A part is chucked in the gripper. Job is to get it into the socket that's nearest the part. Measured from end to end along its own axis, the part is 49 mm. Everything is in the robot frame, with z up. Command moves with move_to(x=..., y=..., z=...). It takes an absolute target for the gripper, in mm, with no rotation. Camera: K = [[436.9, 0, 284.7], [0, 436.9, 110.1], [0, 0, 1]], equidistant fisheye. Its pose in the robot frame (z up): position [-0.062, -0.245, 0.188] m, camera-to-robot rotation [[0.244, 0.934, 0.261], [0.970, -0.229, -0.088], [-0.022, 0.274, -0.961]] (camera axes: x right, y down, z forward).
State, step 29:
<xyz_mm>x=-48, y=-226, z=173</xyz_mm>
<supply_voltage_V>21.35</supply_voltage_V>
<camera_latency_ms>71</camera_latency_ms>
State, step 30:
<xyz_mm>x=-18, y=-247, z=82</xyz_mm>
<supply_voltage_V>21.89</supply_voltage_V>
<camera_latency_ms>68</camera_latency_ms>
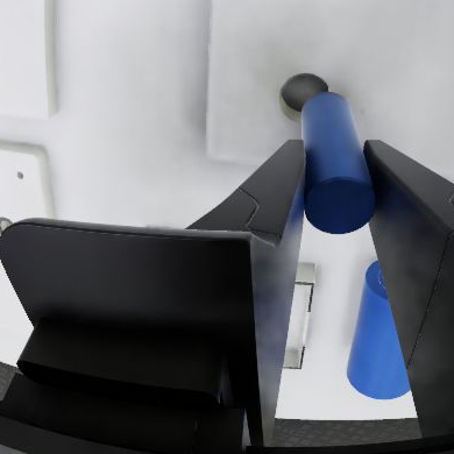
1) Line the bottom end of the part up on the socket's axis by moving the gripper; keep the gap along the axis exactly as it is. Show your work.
Now at x=-18, y=-247, z=82
Move by x=-5, y=-5, z=0
x: -18 - 5 = -23
y: -247 - 5 = -252
z: 82 + 0 = 82
So: move_to(x=-23, y=-252, z=82)

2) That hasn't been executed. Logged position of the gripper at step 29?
x=-48, y=-226, z=173
